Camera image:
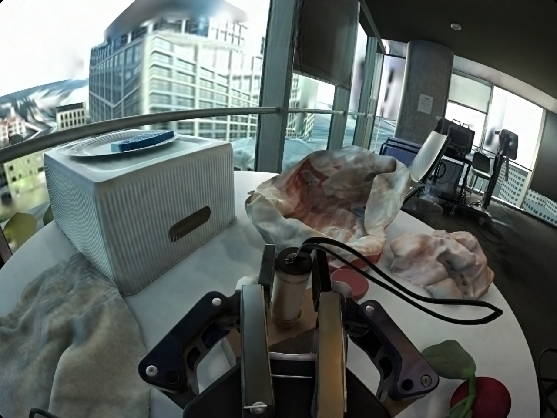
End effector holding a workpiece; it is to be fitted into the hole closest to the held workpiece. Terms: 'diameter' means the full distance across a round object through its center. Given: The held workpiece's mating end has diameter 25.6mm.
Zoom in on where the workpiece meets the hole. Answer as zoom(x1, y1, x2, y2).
zoom(220, 210, 370, 360)
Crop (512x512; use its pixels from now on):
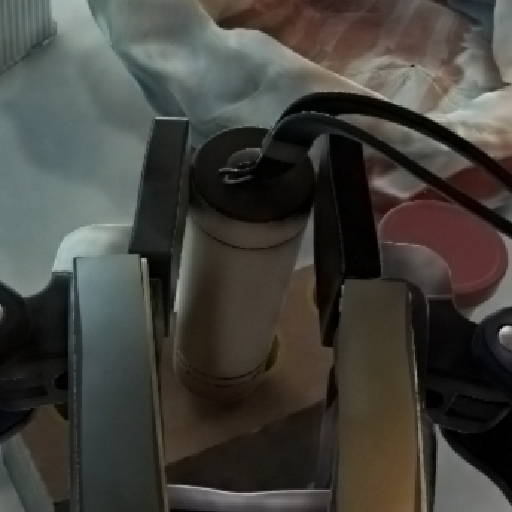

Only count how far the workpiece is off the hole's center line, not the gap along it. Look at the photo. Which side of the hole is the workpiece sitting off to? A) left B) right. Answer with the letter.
A

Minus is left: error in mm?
-3.6 mm

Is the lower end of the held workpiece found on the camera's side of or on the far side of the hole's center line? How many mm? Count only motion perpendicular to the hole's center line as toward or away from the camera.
camera's side, 12.5 mm

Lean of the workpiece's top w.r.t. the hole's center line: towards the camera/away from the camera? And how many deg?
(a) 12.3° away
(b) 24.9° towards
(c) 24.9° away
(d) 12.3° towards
d

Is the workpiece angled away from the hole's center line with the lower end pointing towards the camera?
no

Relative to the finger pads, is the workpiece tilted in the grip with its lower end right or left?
left

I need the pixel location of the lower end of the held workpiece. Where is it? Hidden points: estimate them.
(218,362)

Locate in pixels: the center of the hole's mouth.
(235,344)

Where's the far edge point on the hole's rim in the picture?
(241,312)

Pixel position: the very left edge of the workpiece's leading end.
(173,353)

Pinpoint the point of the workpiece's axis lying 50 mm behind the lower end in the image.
(236,271)

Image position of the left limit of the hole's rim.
(191,336)

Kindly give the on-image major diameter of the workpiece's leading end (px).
92 px

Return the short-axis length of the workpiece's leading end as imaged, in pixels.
79 px

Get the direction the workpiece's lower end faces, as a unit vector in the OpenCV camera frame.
[-0.06, 0.78, 0.63]

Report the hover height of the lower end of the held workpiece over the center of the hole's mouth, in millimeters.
5.4 mm

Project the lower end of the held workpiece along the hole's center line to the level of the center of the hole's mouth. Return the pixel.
(216,374)
